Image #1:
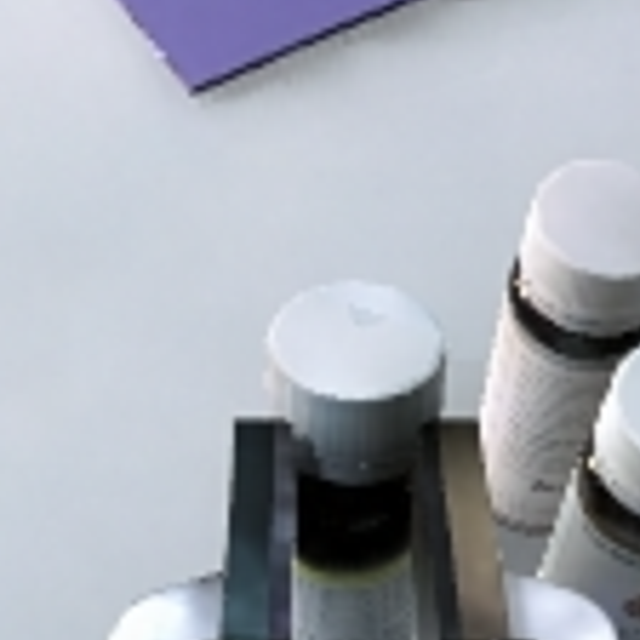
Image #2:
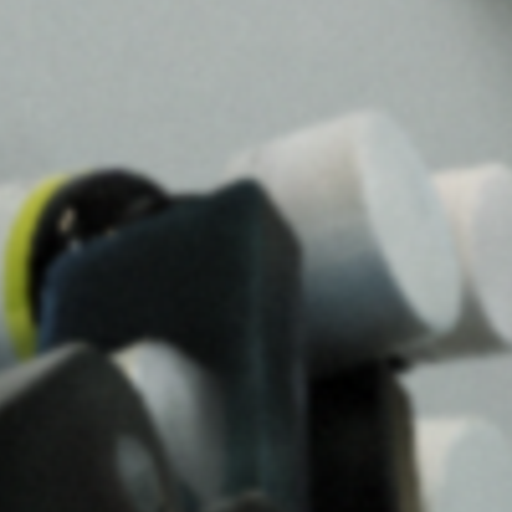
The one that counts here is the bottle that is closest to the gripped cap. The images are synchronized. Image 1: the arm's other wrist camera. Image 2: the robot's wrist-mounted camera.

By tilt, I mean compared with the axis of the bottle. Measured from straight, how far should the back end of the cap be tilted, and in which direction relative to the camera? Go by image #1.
15.0°, toward the camera
